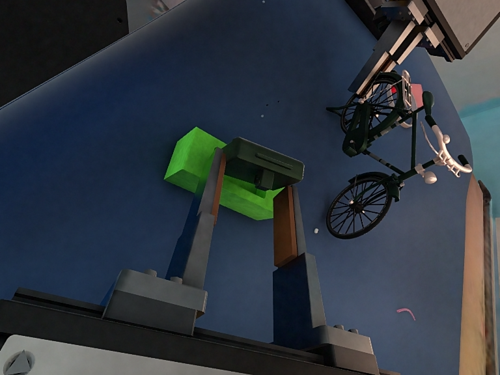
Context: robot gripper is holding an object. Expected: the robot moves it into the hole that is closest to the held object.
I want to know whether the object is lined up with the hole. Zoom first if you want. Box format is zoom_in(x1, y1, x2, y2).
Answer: zoom_in(170, 110, 320, 260)
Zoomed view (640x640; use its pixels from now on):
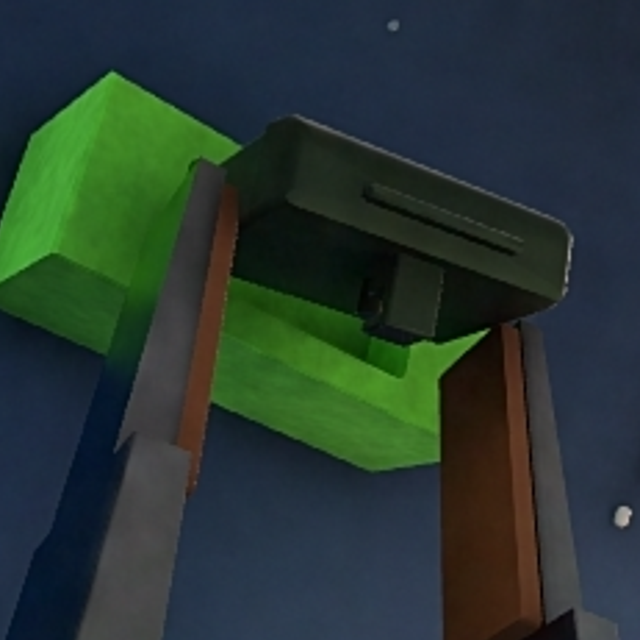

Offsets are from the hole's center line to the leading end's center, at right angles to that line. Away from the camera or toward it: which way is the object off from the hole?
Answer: toward

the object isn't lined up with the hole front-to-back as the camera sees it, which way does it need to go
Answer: back, away from the camera

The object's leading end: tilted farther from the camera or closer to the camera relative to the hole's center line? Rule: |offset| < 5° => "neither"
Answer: Farther

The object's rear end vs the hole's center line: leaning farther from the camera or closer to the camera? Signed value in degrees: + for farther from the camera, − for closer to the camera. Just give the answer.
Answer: -10

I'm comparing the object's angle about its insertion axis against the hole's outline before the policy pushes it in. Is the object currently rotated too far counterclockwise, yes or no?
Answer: Yes.

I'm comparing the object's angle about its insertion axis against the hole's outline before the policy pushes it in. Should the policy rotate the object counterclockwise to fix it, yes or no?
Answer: No.

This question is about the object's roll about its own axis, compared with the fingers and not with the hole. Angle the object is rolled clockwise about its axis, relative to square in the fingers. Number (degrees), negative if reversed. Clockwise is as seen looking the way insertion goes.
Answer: -7
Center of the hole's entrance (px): (303, 273)
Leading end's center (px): (327, 262)
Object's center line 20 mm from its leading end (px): (395, 228)
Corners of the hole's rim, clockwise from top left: (192, 155), (423, 284), (403, 381), (160, 261)
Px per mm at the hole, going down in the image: 6.5
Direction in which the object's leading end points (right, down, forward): [-0.45, 0.17, 0.87]
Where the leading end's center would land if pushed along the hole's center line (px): (282, 280)
